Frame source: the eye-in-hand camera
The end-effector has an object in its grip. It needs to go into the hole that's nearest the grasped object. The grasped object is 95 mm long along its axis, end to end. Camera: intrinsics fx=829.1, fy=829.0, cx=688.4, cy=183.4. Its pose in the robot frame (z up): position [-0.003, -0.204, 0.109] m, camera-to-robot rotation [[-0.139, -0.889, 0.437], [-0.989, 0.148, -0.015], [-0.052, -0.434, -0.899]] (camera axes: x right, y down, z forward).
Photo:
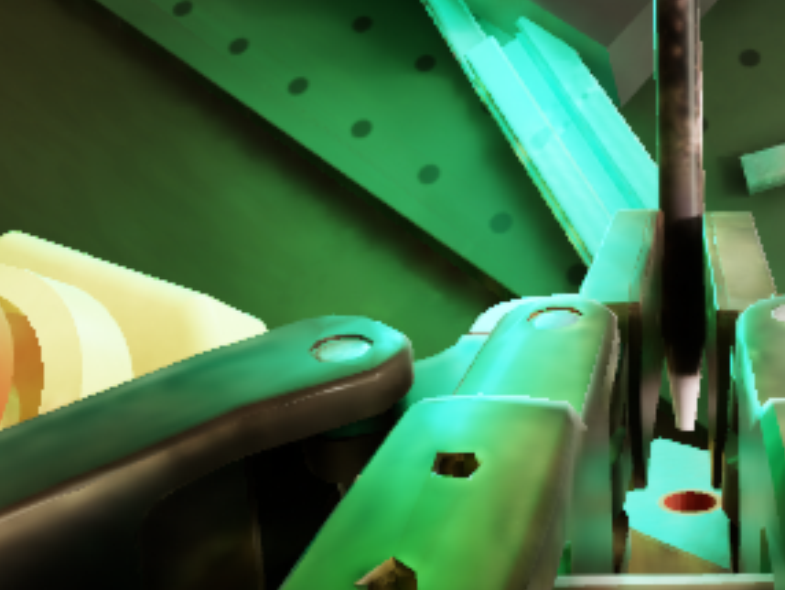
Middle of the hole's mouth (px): [690, 501]
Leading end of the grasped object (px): [685, 429]
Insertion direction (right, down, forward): [0.08, 1.00, 0.01]
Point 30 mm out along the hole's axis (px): [674, 300]
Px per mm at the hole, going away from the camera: 2.6
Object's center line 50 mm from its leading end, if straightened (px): [659, 92]
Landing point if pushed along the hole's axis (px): [690, 502]
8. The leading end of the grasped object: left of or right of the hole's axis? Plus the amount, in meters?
Right, 0.0001 m
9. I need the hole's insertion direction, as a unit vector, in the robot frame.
[-0.89, 0.07, -0.44]
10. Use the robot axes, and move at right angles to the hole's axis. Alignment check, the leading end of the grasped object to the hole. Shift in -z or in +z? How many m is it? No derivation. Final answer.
-z, 0.0002 m
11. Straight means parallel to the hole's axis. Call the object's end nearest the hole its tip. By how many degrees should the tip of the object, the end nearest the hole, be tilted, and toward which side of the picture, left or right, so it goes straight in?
3° to the right
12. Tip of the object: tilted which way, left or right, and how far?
3° to the left
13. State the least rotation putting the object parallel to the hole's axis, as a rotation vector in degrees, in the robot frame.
[-1, -1, 3]
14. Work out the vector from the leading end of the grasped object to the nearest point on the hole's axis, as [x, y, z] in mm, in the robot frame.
[0.1, 0.1, -0.2]
